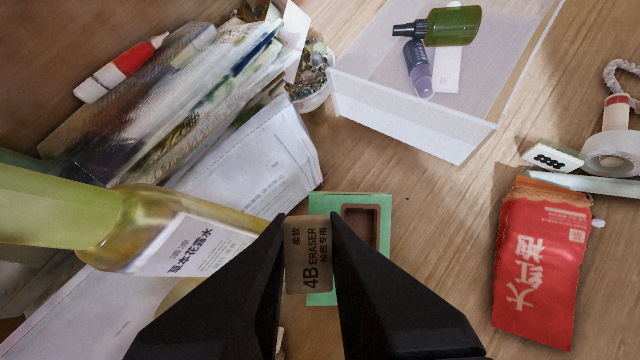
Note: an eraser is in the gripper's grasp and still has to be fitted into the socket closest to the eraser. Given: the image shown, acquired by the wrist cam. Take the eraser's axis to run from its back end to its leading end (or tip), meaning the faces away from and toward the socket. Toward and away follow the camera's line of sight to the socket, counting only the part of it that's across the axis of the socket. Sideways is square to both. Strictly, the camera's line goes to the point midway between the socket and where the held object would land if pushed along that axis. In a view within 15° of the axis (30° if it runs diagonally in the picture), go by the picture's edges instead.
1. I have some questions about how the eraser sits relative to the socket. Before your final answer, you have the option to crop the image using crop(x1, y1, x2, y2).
crop(170, 110, 410, 350)
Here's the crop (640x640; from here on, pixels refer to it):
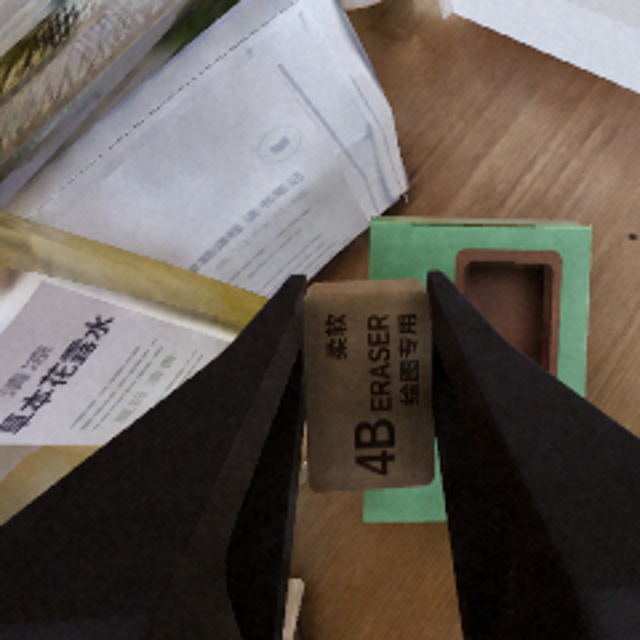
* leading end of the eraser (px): [368, 368]
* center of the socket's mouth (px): [506, 331]
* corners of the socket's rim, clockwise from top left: [463, 261], [553, 263], [548, 400], [459, 400]
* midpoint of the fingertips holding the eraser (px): [367, 295]
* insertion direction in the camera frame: [-0.05, -0.05, 1.00]
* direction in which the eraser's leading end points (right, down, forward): [-0.06, -0.05, 1.00]
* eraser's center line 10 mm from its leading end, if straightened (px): [368, 387]
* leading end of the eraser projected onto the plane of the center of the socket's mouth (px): [370, 318]
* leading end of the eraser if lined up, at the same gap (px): [546, 385]
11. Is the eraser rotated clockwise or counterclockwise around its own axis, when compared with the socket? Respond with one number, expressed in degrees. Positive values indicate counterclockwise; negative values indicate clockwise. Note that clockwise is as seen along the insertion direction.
3
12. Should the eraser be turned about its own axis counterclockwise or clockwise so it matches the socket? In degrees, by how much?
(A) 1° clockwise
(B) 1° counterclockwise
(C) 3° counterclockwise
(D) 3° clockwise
D
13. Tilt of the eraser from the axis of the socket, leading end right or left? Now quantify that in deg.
left, 1°
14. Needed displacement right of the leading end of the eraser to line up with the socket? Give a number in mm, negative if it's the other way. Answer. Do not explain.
35
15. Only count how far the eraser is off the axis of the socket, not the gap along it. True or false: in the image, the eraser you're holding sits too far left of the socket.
True
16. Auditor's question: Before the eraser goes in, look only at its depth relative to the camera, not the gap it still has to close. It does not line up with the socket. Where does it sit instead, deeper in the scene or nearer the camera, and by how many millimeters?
Nearer the camera, 18 mm
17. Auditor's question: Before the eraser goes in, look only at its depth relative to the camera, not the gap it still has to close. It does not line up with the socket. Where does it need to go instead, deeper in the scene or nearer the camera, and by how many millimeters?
Deeper in the scene, 18 mm
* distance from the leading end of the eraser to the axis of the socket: 39 mm
